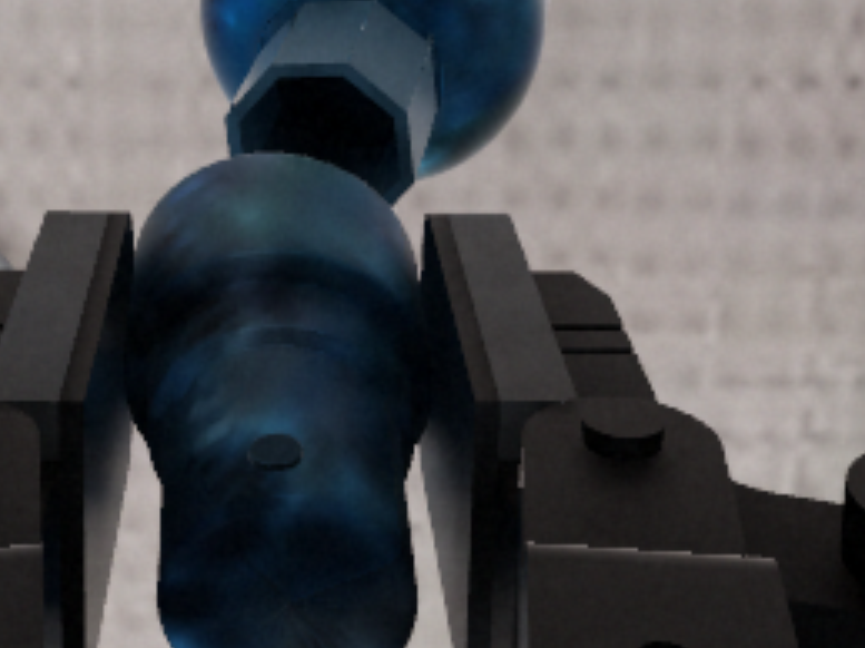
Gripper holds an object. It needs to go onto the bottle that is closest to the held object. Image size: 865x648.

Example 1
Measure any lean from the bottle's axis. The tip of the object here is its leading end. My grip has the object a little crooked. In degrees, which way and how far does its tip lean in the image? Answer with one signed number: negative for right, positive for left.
11°
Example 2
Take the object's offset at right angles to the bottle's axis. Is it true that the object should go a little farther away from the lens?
No
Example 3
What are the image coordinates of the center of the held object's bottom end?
(276,273)
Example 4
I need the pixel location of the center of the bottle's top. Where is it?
(319,151)
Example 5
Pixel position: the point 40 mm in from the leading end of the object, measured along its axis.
(272,588)
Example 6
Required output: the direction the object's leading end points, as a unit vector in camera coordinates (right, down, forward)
[-0.03, -0.35, 0.94]
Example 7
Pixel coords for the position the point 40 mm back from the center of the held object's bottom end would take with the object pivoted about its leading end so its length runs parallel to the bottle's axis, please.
(159,571)
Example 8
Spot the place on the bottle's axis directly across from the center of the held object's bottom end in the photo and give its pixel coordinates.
(280,249)
